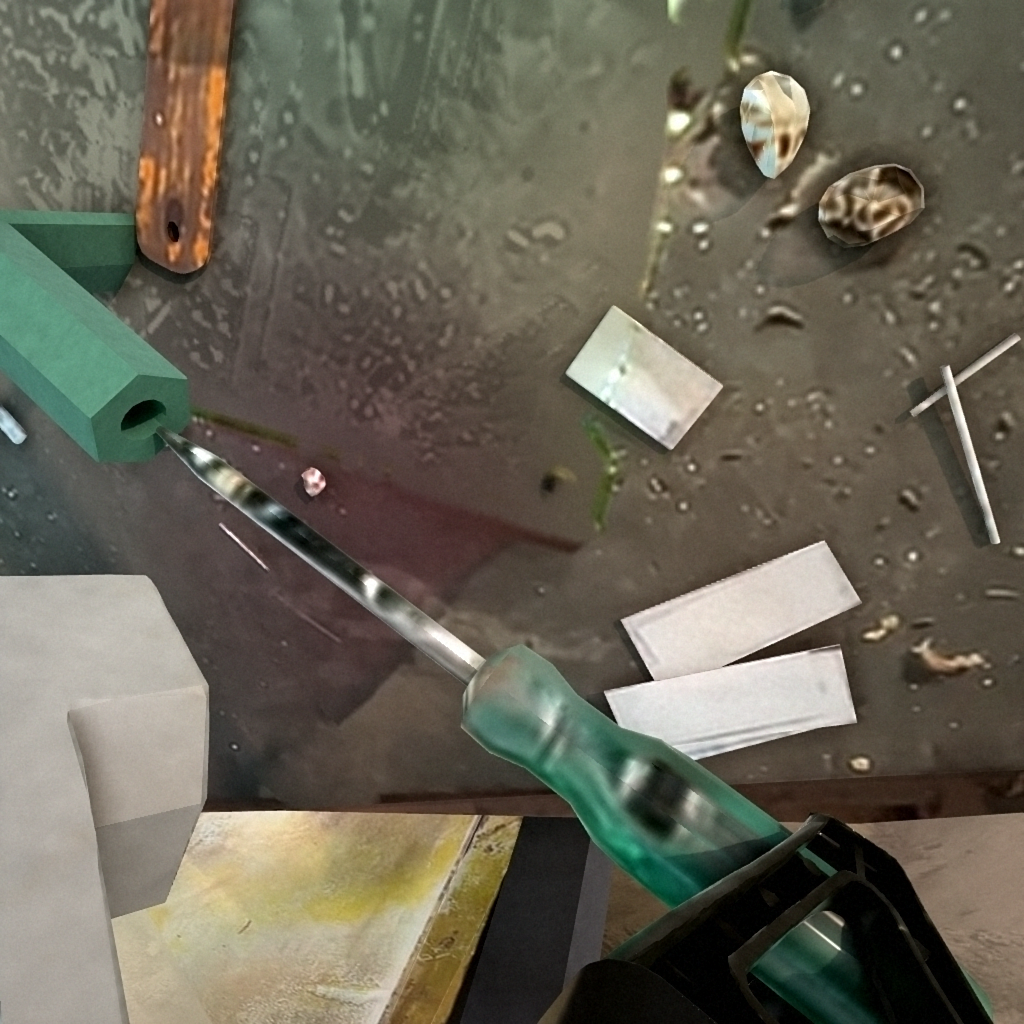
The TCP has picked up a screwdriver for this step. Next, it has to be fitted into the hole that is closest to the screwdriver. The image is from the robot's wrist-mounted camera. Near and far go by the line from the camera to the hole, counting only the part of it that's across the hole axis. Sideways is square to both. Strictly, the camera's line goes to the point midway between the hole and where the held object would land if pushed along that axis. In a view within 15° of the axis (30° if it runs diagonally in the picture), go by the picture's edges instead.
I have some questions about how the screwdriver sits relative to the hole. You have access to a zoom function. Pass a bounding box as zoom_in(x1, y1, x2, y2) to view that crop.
zoom_in(80, 360, 250, 530)
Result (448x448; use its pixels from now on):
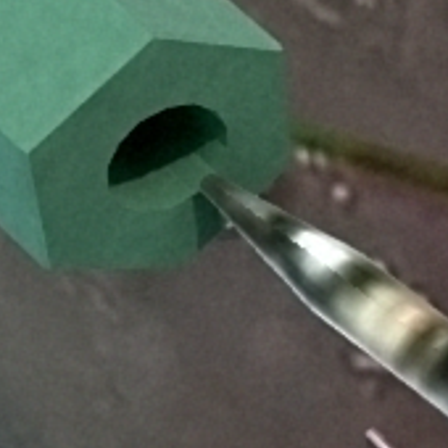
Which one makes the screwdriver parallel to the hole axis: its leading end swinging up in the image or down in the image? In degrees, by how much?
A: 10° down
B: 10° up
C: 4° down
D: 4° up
D
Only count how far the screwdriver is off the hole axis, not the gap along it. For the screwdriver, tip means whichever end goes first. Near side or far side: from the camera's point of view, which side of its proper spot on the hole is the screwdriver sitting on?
Far side
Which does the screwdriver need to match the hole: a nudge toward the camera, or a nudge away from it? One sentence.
It needs a nudge toward the camera.
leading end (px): (208,182)
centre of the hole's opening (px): (169,158)
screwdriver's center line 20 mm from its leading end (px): (395,326)
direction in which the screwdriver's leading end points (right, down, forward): [-0.80, -0.55, 0.26]
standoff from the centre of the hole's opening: 1 mm
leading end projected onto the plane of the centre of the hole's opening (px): (199,174)
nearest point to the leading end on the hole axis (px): (178,167)
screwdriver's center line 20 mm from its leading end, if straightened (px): (382,340)
